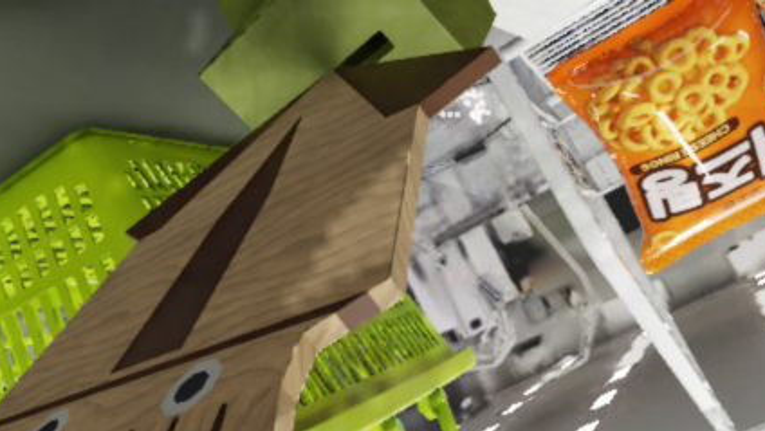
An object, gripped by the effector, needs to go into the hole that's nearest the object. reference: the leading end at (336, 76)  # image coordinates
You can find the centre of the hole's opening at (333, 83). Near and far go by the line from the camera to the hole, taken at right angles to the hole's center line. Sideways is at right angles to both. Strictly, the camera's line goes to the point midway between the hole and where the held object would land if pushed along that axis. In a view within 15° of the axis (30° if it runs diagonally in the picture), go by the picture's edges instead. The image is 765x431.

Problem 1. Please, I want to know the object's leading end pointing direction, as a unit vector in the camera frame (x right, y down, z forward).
[0.39, -0.66, 0.64]

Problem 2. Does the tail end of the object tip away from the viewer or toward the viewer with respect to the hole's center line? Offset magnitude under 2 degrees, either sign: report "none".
none

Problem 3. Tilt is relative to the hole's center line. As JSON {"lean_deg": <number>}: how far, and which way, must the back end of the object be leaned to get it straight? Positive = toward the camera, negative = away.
{"lean_deg": 2}

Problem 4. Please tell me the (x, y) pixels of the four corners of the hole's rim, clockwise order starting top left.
(278, 116), (379, 29), (395, 46), (293, 131)

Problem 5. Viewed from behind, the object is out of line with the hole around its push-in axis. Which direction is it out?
Clockwise

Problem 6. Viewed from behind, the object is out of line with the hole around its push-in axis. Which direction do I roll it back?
Counterclockwise

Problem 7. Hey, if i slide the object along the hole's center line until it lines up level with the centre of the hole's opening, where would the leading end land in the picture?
(338, 72)

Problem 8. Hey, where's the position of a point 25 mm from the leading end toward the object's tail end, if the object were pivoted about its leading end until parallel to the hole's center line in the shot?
(308, 118)

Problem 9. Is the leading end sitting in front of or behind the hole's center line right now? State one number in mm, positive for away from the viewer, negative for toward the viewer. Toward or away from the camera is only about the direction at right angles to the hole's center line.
-4
